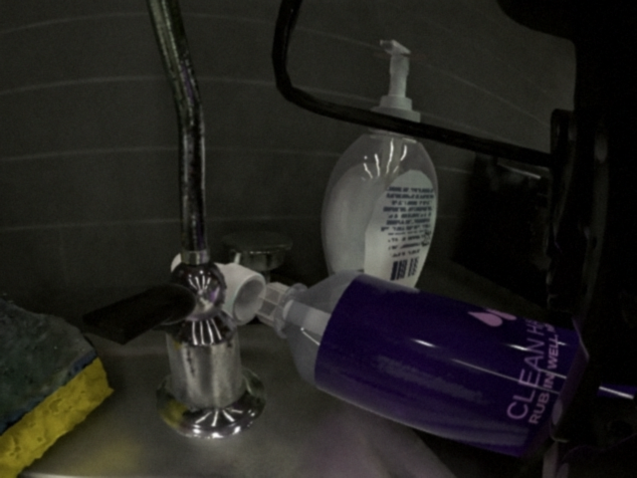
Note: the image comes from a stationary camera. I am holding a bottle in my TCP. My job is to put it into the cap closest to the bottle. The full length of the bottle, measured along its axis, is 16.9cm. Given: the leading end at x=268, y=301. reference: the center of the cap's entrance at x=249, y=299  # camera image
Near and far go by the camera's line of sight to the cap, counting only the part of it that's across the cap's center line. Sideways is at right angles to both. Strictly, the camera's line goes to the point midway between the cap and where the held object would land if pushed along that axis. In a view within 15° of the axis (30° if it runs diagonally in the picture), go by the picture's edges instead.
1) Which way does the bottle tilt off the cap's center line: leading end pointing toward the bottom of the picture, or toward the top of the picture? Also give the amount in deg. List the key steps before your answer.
Leading end at x=268, y=301
50 mm back along its center line: x=376, y=344
If it were straight, that would be at x=376, y=346
The difference has a component of 2.2 px toward the top of the picture
At about 2.67 px/mm, that's 2.2 / 2.67 = 0.8 mm
Its back end leans asin(0.8 / 50) = 1° that way, so its leading end points toward the bottom of the picture
Answer: 1° down
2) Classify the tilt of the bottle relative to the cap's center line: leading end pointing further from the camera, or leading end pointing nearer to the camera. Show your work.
If it were straight, the bottle would be seen about 60° from end-on
It's seen about 58° from end-on
Its back end leans 60 - 58 = 2° nearer to the camera, so its leading end points further from the camera
Answer: further
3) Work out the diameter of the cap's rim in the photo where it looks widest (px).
44
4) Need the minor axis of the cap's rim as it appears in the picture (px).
24
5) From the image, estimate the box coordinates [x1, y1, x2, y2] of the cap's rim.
[234, 279, 263, 319]
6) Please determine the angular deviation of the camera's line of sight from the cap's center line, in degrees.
57
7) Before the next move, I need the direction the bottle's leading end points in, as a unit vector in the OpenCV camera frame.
[-0.86, -0.23, 0.46]
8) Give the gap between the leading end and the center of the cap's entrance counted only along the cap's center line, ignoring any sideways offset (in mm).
9.5
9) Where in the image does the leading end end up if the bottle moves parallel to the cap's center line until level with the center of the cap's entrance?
x=251, y=293
